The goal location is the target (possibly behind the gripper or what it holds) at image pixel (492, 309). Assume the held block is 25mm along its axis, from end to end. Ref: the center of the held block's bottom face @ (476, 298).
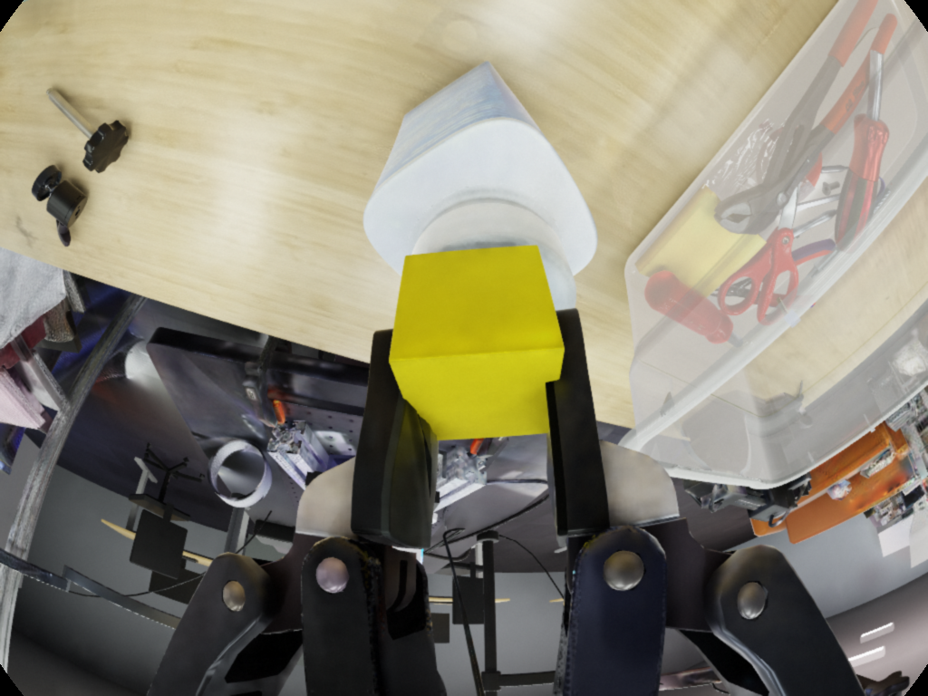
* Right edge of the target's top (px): (577, 304)
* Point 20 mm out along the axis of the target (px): (498, 381)
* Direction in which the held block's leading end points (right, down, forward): [-0.01, -0.76, 0.65]
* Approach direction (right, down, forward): [-0.01, -0.75, 0.66]
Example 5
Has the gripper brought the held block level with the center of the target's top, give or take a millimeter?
No
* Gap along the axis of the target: 4 mm
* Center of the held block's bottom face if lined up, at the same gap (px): (493, 322)
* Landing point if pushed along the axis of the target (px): (475, 285)
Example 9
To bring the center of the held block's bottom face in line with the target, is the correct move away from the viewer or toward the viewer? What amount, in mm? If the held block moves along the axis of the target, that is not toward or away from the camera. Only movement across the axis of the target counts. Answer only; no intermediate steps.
Away, 7 mm
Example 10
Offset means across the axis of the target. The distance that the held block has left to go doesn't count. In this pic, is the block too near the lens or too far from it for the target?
Too near
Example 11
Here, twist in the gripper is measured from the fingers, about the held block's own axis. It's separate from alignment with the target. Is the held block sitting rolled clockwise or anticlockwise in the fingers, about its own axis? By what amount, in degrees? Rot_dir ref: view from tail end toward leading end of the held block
Clockwise, 6 degrees
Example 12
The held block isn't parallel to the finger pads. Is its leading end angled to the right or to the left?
Left
